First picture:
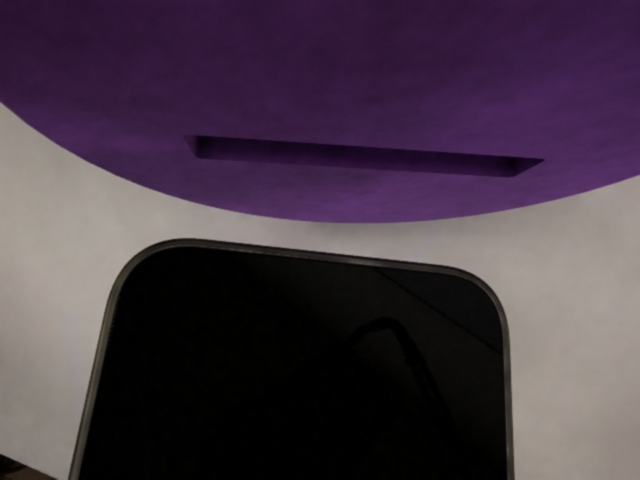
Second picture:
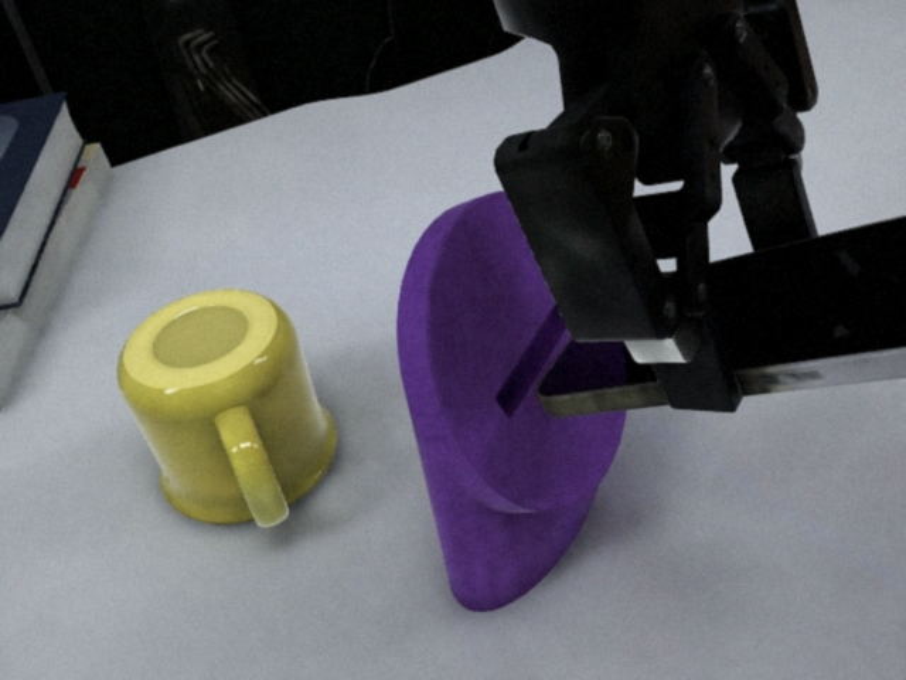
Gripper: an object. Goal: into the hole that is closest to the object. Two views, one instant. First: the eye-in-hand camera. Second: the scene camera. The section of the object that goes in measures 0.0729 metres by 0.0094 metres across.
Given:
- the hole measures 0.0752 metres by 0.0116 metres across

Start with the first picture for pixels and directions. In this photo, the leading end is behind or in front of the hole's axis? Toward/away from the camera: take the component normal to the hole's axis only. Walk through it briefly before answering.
The first picture: leading end at x=323, y=255, hole at x=367, y=158
The second picture: leading end at x=573, y=350, hole at x=540, y=347
Let g be the gap along the axis, d the offset away from the first picture's camera, and s the offset to the right in the first picture
s ≈ -8.8 mm
In the first picture it looks 18.5 mm out along the axis: 0.92 g + 0.39 d + 0.02 s = 18.5
In the second picture it looks 3.3 mm across the axis (down is positive): 0.74 d - 0.68 s = 3.3
Solving: g = 21.8 mm, d = -3.6 mm
Answer: In front
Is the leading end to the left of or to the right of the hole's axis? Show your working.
Leading end at x=323, y=255, hole at x=367, y=158
Gap along the axis ≈ 21.9 mm
Pushed straight in, it lands at x=326, y=152
Its miss has a component of 41.2 px to the left
Scale that way ≈ 4.69 px/mm
Offset = 41.2 / 4.69 = 8.8 mm
Answer: Left
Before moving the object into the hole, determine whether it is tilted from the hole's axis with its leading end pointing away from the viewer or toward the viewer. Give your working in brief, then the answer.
If it were straight, the object would be seen about 83° from end-on
It's seen about 80° from end-on
Its tail end leans 83 - 80 = 3° toward the viewer, so its leading end points away from the viewer
Answer: Away
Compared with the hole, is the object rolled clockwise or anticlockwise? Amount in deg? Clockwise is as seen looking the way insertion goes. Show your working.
Across its leading end, its midline runs from x=167, y=238 to x=465, y=270
Matched to the hole, that would run from x=168, y=239 to x=467, y=270
So it's rolled about 2° clockwise
Answer: 2 degrees clockwise
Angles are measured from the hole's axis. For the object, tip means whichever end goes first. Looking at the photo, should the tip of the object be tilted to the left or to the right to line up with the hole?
To the left.
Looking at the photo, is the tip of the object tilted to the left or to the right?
To the right.
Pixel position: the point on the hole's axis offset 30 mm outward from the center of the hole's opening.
x=367, y=298
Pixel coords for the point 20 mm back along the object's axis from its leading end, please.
x=314, y=360
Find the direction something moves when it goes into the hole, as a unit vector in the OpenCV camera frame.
[0.02, -0.99, 0.17]
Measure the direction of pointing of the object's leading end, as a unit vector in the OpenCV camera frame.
[0.09, -0.97, 0.22]
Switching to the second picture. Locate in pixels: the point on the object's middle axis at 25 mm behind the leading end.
x=625, y=340
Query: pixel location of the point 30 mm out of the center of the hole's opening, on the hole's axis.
x=602, y=336
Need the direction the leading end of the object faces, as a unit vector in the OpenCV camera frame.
[-0.67, 0.15, 0.73]
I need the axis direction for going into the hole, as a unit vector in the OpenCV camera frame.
[-0.73, 0.16, 0.67]
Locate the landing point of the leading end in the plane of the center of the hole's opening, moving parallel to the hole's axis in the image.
x=529, y=358
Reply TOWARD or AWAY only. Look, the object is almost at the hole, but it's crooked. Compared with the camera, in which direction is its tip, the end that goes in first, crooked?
AWAY
